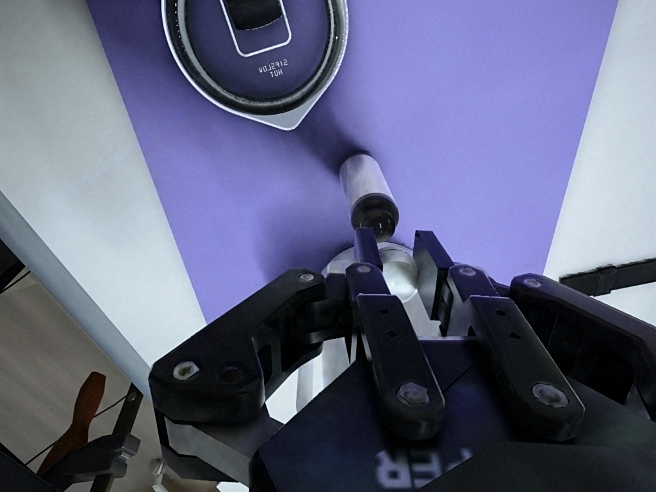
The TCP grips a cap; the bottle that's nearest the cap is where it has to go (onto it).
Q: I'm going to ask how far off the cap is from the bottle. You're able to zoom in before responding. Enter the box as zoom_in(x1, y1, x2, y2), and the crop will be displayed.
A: zoom_in(330, 200, 470, 340)
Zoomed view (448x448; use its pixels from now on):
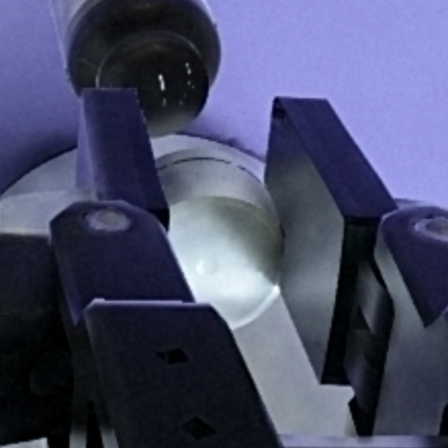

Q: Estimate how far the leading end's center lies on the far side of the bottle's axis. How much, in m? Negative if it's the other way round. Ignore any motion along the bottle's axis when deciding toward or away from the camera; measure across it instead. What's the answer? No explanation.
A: 0.008

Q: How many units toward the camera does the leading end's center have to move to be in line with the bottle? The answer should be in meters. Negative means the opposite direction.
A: 0.008

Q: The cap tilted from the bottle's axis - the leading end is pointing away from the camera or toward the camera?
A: away

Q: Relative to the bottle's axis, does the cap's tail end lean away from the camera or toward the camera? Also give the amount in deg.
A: 10° toward

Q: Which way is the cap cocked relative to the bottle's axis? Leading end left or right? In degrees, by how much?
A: 0°

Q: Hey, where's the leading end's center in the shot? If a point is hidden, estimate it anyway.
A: [192, 217]

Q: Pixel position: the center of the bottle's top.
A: [155, 93]

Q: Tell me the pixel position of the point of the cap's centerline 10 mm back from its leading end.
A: [204, 254]

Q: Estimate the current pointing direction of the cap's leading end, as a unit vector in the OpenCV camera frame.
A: [-0.01, -0.43, 0.90]

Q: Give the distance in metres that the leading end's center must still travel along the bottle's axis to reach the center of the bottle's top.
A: 0.020 m

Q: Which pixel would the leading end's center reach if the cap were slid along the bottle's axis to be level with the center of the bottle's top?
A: [165, 135]

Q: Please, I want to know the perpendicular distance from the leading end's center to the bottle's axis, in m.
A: 0.008
